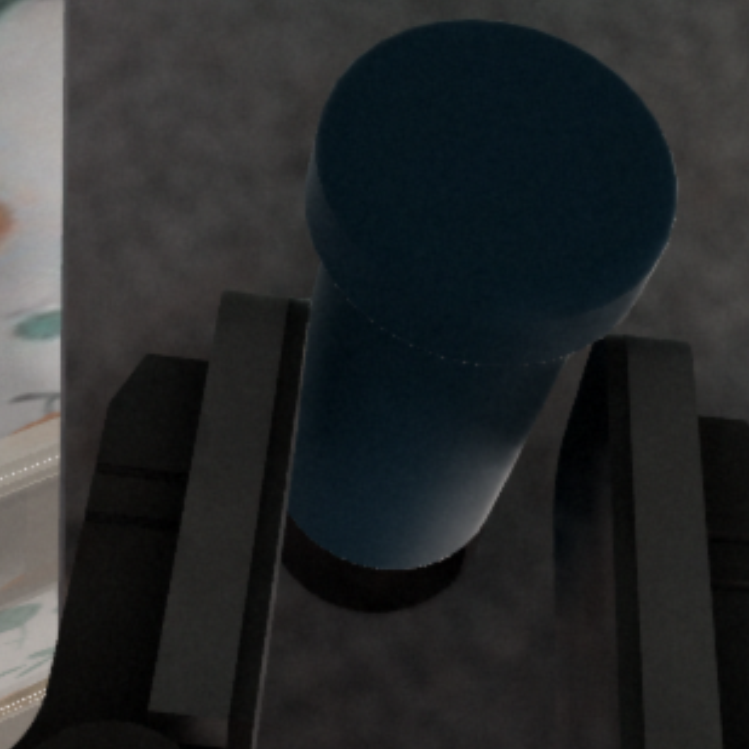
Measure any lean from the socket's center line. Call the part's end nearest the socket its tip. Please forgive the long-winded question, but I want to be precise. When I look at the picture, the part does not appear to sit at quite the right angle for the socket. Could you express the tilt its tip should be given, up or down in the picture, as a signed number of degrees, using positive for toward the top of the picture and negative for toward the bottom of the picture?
+16.5°
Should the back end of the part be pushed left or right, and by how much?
Left, 6.9°
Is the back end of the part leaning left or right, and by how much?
Right, 6.9°
